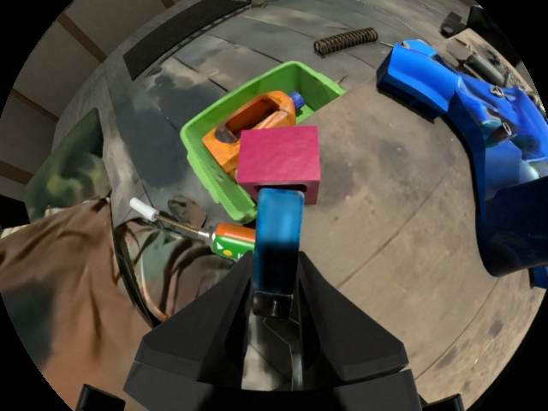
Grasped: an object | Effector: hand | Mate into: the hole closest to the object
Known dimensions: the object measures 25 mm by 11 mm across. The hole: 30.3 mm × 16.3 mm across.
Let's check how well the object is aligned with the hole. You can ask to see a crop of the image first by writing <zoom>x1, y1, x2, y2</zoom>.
<zoom>150, 150, 410, 410</zoom>
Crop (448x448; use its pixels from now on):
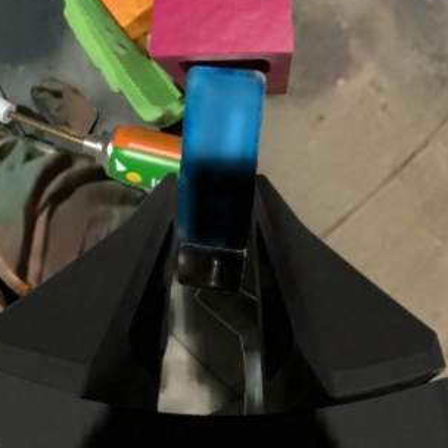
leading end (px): [227, 68]
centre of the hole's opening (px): [225, 67]
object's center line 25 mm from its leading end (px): [221, 145]
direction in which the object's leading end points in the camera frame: [0.09, -1.00, -0.01]
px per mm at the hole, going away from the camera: 0.9
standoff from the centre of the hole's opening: 2 mm
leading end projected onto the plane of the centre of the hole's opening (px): [228, 64]
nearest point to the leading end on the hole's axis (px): [225, 72]

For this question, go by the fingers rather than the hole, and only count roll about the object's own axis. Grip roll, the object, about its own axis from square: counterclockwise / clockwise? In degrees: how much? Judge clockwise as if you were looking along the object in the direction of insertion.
8.3° counterclockwise

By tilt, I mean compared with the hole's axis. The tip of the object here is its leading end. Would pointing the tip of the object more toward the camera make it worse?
Yes

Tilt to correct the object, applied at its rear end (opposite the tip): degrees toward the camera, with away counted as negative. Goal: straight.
12.8°

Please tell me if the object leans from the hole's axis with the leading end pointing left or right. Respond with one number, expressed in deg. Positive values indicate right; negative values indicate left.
3.9

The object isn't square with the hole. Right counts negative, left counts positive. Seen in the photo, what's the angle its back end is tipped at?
3.9°

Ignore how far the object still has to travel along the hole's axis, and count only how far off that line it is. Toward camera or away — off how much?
4 mm toward the camera.

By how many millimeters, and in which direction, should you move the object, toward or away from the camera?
4 mm away from the camera
